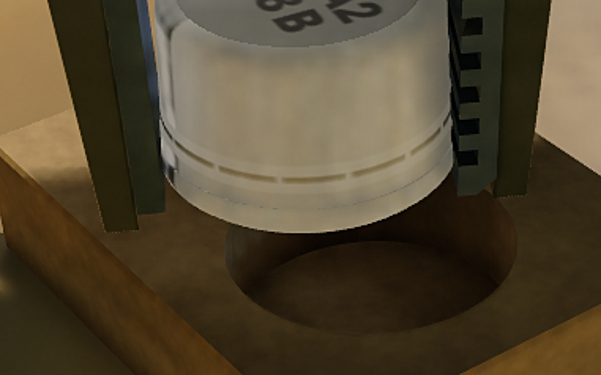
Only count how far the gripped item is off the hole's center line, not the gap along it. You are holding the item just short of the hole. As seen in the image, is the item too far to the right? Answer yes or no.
No

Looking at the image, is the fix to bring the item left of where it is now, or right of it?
The fix is to bring it right.

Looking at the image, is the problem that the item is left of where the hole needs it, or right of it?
It's left of it.
